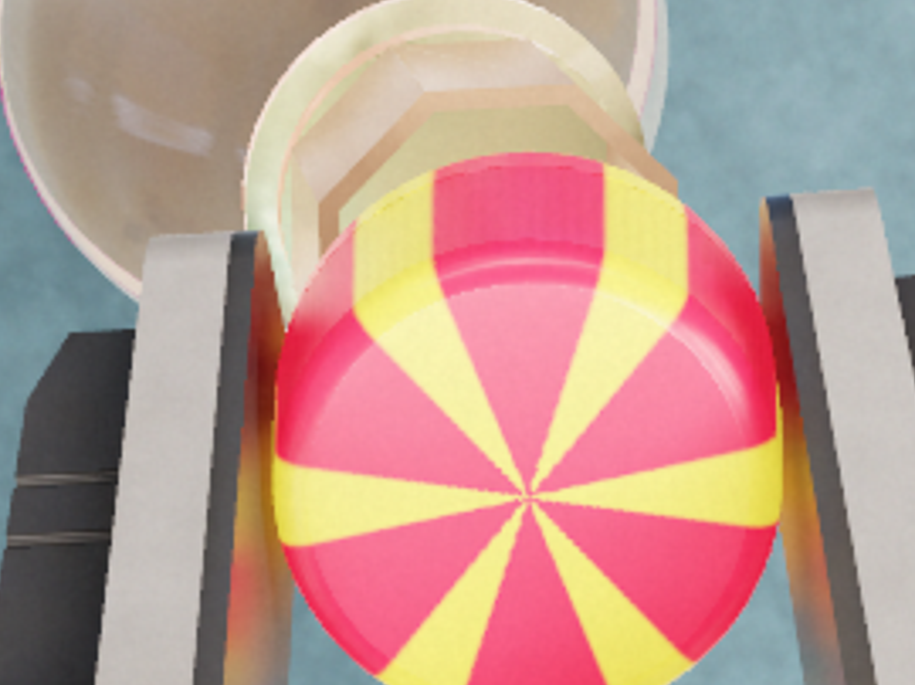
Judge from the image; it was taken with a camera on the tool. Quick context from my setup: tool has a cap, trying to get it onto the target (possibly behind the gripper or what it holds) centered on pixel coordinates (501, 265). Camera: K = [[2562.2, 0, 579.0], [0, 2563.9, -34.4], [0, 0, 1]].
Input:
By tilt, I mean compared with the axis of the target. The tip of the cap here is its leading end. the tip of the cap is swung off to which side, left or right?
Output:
right
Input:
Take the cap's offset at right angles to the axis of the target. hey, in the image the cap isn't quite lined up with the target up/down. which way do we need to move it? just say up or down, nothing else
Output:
up
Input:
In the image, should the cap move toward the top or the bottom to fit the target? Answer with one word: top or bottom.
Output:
top
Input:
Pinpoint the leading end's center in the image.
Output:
(528, 390)
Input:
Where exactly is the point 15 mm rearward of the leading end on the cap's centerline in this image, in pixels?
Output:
(527, 477)
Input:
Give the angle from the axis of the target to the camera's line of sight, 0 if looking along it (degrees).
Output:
20°
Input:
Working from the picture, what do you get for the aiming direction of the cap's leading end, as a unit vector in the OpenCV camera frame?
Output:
[-0.02, -0.17, 0.98]
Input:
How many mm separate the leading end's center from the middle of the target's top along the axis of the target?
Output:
8.3 mm
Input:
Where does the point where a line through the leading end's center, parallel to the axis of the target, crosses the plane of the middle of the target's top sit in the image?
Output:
(501, 349)
